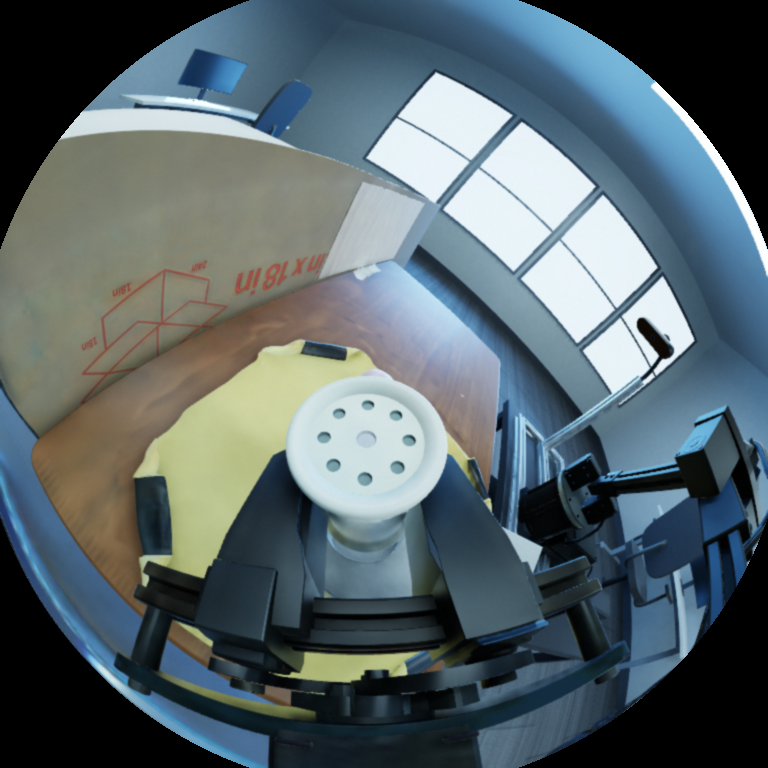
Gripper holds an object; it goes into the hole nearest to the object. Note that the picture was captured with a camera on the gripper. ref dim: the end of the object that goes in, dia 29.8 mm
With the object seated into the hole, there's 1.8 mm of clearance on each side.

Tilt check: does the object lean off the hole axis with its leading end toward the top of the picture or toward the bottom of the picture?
Down
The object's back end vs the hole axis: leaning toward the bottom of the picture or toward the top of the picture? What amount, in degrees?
Up, 2.1 degrees
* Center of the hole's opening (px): [365, 522]
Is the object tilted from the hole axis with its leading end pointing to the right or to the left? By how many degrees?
Right, 1.3 degrees
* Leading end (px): [367, 509]
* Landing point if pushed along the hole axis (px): [366, 522]
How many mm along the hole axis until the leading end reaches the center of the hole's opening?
Can't tell exactly when looking along the axis: roughly 19 to 32 mm. A look from the side would settle it.
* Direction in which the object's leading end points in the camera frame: [-0.05, 0.66, 0.75]
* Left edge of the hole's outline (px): [324, 520]
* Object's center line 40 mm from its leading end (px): [366, 458]
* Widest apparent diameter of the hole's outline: 82 px
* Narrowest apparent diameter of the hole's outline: 77 px
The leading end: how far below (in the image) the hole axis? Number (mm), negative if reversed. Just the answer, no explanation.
-0.3
